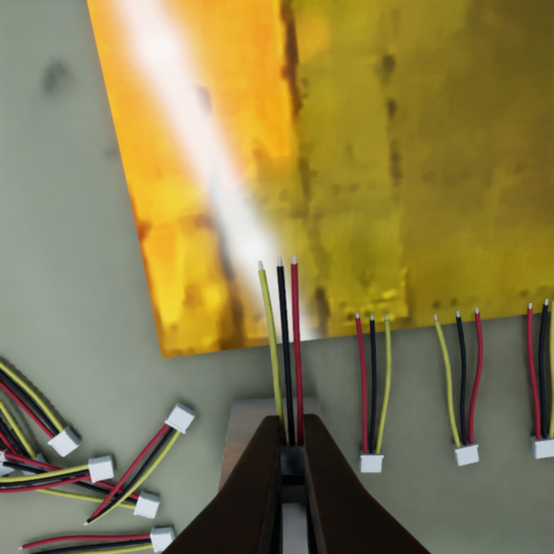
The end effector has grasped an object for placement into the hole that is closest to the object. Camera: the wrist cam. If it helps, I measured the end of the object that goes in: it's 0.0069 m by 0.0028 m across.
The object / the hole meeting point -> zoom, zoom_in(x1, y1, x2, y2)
zoom_in(190, 320, 400, 530)
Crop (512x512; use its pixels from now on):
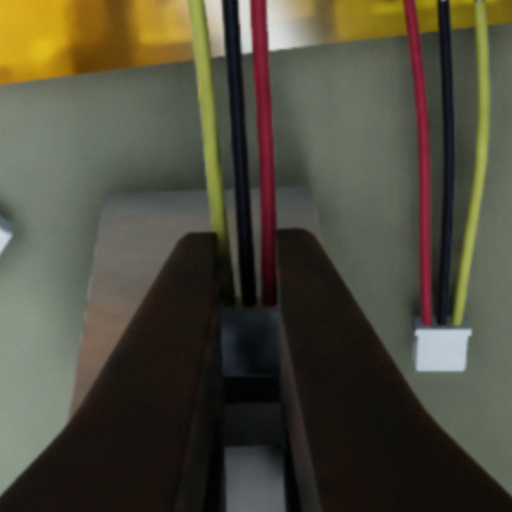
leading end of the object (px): (251, 369)
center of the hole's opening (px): (253, 386)
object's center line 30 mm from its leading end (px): (240, 48)
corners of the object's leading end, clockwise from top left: (217, 360), (286, 360), (286, 378), (215, 378)
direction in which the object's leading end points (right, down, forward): [0.04, 0.98, 0.20]
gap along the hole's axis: 3.2 mm
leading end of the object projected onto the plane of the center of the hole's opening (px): (252, 400)
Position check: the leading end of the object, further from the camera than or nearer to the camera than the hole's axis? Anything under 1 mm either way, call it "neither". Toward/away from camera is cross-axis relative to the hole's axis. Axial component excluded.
nearer
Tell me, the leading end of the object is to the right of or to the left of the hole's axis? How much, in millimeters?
left, 0.1 mm
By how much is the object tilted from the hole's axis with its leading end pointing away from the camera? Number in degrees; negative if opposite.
-3
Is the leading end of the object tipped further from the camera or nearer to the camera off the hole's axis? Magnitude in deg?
nearer, 3°
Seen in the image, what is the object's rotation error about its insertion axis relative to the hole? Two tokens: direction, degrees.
clockwise 4
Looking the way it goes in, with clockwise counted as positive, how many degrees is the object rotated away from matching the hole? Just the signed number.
+4
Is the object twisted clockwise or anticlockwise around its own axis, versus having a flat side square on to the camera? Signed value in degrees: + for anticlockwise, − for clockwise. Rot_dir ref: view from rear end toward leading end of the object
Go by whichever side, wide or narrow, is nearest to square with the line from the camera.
-3
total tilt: 3°
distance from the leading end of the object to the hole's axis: 1.9 mm
